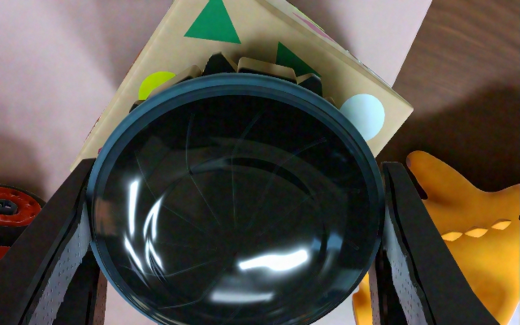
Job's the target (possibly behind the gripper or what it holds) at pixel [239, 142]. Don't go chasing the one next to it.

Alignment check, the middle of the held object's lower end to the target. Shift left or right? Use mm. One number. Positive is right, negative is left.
0
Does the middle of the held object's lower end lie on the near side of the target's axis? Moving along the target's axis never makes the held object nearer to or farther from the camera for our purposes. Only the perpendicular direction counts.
no
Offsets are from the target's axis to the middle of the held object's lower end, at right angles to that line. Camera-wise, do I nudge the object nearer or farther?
nearer
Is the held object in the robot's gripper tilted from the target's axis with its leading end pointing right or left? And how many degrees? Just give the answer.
1 degree right
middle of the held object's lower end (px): [239, 173]
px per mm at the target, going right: 4.5
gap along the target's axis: 5 mm
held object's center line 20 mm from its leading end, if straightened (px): [239, 214]
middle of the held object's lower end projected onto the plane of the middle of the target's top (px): [239, 164]
